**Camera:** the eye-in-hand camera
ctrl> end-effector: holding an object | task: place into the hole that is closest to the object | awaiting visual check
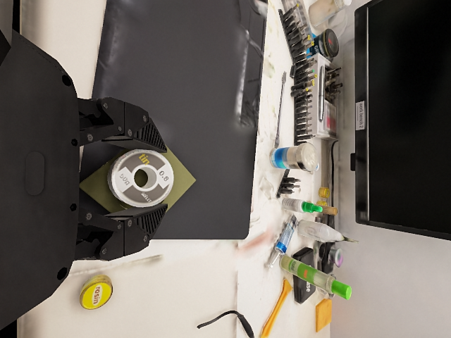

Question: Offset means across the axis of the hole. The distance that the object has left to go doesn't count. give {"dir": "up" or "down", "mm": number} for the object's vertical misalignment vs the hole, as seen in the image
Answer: {"dir": "up", "mm": 10}
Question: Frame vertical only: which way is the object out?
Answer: Toward the top
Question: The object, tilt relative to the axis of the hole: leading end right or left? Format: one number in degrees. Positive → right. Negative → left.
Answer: -2
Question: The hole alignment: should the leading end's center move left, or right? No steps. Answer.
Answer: Right
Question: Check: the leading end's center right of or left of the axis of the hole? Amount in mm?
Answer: 6 mm left
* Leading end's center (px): (138, 178)
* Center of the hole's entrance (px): (142, 187)
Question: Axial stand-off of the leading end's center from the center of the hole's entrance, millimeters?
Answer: Can't tell exactly from nearly end-on: roughly 0 to 22 mm. A side view would settle it.
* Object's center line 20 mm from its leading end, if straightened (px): (142, 178)
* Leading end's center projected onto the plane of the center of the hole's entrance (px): (137, 178)
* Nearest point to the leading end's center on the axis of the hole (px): (143, 187)
